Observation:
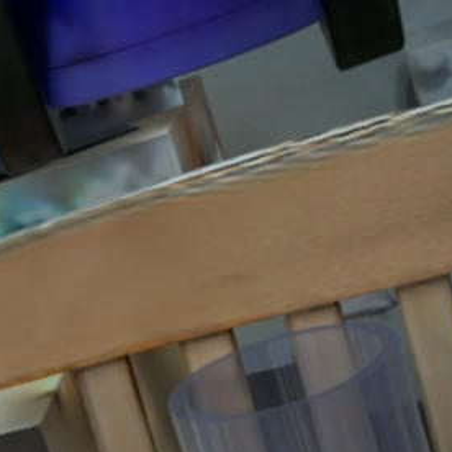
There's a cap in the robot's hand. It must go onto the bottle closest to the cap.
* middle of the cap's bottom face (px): (187, 58)
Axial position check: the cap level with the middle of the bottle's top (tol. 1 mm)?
no
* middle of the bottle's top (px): (281, 370)
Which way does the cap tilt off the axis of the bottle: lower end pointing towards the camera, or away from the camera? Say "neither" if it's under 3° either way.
neither
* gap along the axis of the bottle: 33.0 mm
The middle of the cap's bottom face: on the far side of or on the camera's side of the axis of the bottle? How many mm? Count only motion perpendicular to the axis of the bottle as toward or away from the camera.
9.4 mm to the far side
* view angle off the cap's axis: 85°
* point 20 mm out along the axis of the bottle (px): (228, 193)
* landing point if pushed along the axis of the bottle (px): (273, 344)
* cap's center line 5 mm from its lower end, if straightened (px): (173, 12)
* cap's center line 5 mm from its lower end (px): (173, 12)
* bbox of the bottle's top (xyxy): [167, 322, 400, 421]
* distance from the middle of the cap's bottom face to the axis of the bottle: 9.4 mm
